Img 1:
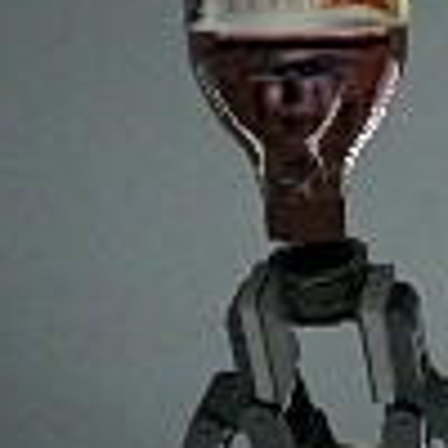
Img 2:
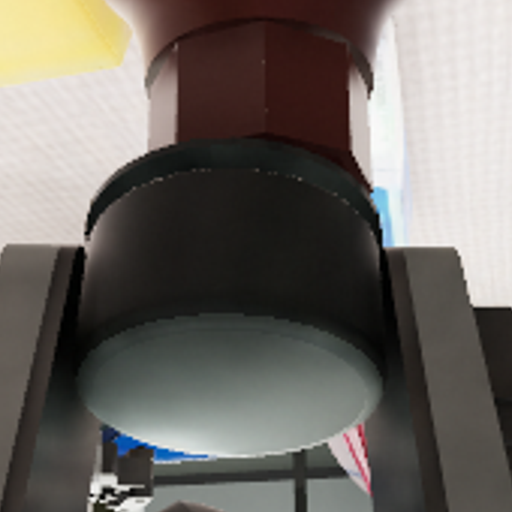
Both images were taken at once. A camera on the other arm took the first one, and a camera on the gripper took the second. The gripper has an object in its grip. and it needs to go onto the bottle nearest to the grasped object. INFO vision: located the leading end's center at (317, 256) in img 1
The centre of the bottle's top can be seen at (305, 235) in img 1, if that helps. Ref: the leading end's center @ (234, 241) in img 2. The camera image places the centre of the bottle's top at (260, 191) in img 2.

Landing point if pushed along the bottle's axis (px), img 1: (316, 234)
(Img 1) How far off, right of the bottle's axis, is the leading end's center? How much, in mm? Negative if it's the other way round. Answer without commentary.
3
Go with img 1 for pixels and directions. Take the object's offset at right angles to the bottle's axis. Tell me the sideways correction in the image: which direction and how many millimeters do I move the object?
Left, 3 mm
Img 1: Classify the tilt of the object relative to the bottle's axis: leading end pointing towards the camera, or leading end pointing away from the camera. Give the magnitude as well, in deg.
Towards, 12 degrees
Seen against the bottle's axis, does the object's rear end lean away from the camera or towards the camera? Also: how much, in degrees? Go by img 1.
Away, 12 degrees
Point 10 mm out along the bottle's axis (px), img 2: (261, 279)
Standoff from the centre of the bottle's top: 7 mm
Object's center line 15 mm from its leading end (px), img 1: (323, 302)
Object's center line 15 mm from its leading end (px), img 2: (230, 371)
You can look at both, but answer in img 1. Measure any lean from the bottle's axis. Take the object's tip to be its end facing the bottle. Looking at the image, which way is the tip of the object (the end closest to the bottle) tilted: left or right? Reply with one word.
left
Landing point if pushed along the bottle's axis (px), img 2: (234, 183)
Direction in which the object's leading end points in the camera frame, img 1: [-0.07, -0.92, -0.38]
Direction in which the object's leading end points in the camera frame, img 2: [0.01, -0.86, 0.51]
